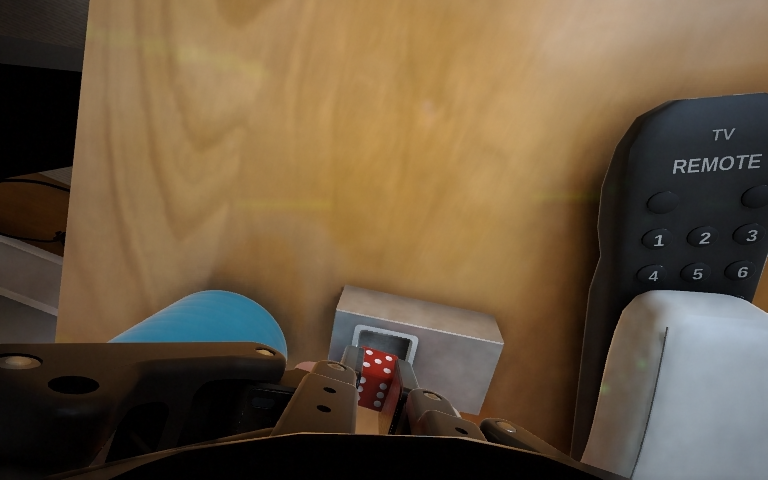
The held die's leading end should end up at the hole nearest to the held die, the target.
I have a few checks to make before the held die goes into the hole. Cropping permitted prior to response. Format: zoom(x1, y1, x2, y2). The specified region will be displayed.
zoom(310, 300, 430, 420)
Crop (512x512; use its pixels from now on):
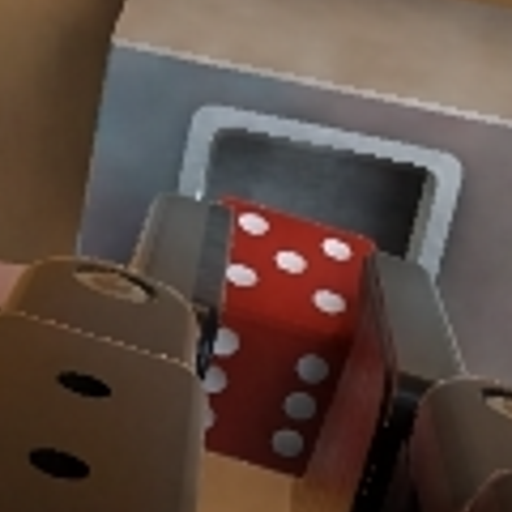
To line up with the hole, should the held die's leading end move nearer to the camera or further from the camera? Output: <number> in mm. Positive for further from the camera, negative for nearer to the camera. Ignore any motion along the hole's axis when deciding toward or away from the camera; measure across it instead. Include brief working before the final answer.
Leading end at (277, 281), hole at (305, 241)
Gap along the axis ≈ 3.5 mm
Pushed straight in, it lands at (280, 258)
Its miss has a component of 19.7 px further from the camera
Scale that way ≈ 8.91 px/mm
Offset = 19.7 / 8.91 = 2.2 mm
=> -2.2
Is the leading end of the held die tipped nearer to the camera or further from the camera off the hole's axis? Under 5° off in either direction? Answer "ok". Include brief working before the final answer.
If it were straight, the held die would be seen about 38° from end-on
It's seen about 35° from end-on
Its rear end leans 38 - 35 = 3° nearer to the camera, so its leading end points further from the camera
=> ok
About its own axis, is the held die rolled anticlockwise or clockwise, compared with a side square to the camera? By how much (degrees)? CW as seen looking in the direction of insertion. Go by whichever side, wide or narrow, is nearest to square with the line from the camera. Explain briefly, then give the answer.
Across its leading end, its midline runs from (197, 257) to (357, 306)
Square to the camera, that would run from (195, 264) to (359, 299)
So it's rolled about 6° clockwise
=> Clockwise, 6°
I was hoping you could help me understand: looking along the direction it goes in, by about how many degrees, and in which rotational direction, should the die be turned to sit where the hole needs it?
5° counterclockwise
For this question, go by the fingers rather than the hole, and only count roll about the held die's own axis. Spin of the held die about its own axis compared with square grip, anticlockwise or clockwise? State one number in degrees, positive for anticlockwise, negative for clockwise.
1
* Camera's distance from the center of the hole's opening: 15.7 cm
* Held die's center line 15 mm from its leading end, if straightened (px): (259, 399)
